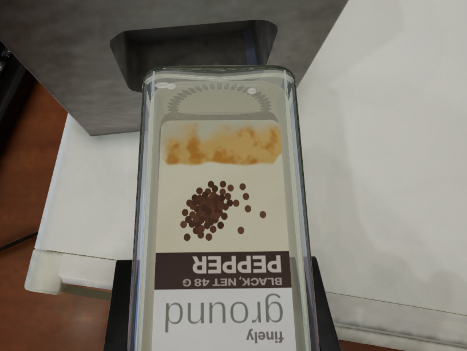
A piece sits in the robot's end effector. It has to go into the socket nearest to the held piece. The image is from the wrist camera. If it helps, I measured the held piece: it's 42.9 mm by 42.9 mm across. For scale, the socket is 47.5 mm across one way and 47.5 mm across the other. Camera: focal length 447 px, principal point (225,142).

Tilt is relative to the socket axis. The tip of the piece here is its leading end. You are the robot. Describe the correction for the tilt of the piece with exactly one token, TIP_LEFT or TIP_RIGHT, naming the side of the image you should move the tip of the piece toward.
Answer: TIP_LEFT
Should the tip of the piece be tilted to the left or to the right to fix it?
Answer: The tip should be tilted to the left.
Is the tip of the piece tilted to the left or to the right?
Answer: The tip is tilted to the right.
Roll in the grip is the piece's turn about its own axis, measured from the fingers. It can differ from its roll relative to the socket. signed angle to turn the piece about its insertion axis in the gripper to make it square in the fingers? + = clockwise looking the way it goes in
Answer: +2°
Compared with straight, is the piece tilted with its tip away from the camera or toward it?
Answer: It's tilted with its tip away from the camera.
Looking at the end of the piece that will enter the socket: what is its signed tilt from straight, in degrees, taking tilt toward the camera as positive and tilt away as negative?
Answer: -10°
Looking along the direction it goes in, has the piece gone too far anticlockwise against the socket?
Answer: Yes
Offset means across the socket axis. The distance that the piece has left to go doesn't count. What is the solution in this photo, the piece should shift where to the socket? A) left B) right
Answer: A
